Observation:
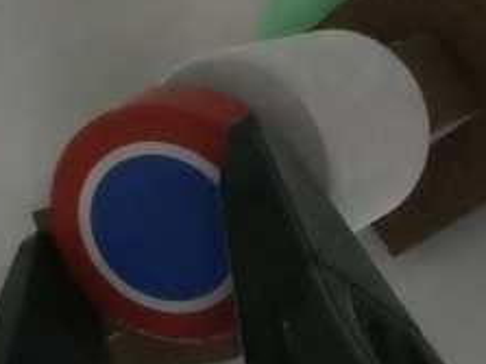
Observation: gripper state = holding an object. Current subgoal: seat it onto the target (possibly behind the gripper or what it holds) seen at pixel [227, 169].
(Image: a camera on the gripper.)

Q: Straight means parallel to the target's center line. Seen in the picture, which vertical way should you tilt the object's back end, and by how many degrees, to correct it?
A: Up, 12°
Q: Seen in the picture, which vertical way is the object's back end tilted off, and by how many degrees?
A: Down, 12°
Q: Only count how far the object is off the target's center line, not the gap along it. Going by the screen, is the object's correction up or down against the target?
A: The correction is up on the screen.
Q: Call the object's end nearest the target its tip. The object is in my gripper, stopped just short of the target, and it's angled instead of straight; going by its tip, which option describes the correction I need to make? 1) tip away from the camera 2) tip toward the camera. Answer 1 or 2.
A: 2
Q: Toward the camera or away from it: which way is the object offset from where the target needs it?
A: Away
